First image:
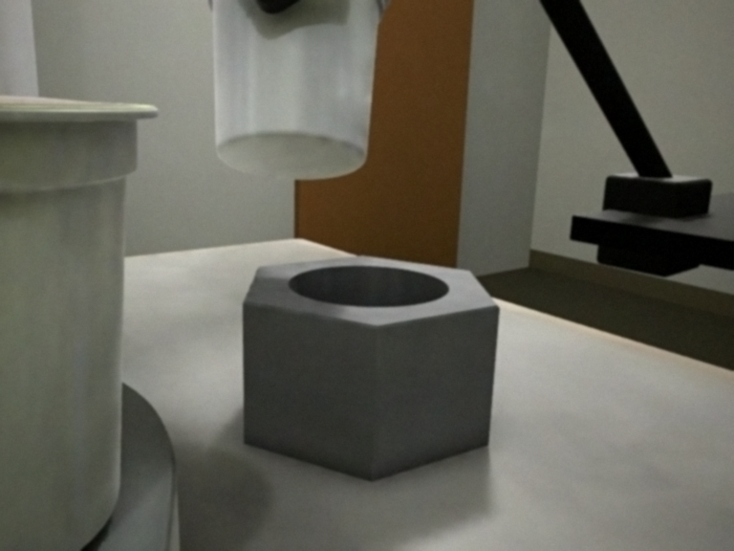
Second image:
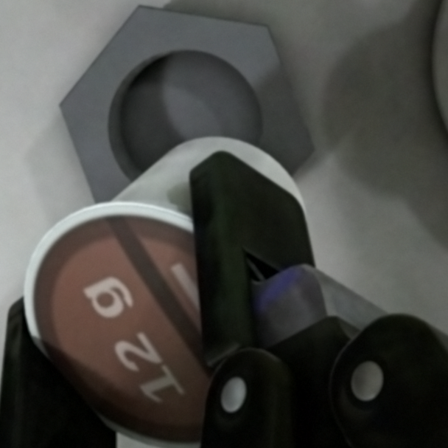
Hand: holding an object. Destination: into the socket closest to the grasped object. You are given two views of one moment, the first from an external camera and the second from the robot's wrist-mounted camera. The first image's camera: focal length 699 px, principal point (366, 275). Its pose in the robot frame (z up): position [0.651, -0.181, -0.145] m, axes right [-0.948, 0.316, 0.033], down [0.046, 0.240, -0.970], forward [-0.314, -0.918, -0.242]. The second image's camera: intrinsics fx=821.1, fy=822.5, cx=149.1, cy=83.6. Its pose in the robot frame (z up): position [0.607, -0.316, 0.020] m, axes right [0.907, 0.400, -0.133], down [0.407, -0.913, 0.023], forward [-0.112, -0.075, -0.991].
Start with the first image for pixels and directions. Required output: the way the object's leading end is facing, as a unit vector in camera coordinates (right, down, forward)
[-0.02, 0.99, -0.15]
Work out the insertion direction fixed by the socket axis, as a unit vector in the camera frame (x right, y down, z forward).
[-0.03, 0.97, 0.24]
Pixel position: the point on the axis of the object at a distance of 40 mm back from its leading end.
(296, 6)
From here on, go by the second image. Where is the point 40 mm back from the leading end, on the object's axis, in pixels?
(160, 314)
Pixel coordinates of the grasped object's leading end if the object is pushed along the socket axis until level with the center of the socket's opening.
(230, 191)
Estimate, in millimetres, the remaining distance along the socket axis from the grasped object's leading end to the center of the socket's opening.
29.3 mm
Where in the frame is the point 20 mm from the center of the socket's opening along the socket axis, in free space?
(176, 133)
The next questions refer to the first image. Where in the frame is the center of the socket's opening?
(368, 284)
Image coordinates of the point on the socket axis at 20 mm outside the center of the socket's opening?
(371, 203)
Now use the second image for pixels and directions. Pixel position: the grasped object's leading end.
(225, 212)
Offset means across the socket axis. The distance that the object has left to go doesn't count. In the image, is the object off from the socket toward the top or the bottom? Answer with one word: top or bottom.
bottom
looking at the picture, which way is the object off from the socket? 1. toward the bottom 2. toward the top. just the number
1
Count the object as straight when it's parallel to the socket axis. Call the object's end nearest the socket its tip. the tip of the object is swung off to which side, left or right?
right
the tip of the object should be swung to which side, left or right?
left
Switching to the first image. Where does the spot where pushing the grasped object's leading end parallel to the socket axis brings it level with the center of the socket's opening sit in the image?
(291, 277)
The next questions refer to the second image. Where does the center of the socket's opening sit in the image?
(184, 127)
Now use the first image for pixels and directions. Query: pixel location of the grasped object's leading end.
(291, 160)
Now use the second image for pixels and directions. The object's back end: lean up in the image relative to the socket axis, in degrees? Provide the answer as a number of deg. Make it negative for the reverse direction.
-17
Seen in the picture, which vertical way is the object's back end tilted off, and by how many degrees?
Down, 17°
